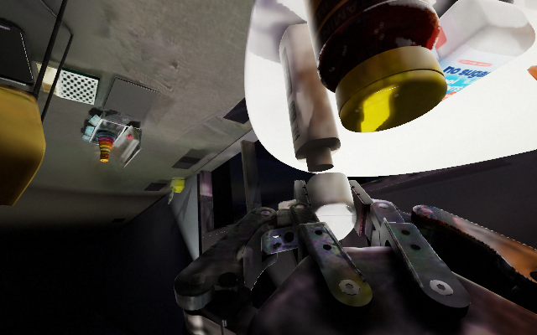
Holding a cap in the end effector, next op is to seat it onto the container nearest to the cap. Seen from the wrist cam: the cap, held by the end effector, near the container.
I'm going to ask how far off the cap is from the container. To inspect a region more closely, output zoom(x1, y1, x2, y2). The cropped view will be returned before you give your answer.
zoom(280, 140, 390, 250)
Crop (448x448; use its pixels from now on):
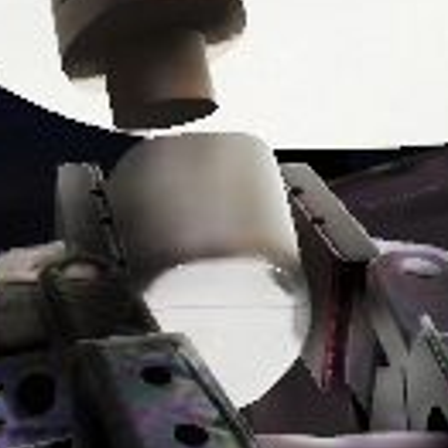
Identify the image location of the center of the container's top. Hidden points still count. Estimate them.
(166, 115)
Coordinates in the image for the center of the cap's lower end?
(185, 223)
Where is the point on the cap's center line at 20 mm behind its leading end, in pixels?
(206, 327)
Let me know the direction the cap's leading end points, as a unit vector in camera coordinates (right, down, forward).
[0.01, -0.71, 0.70]
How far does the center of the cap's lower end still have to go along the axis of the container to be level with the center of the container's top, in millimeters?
18.6 mm
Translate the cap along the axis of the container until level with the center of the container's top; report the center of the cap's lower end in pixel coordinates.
(164, 119)
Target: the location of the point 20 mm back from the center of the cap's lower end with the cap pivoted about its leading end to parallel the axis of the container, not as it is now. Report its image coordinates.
(209, 344)
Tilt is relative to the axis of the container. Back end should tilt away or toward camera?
away
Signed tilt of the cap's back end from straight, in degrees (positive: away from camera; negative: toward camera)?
-27°
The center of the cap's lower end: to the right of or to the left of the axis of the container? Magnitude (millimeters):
left, 0.4 mm
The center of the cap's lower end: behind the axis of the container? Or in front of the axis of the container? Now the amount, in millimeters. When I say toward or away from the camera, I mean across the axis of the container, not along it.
behind, 1.9 mm
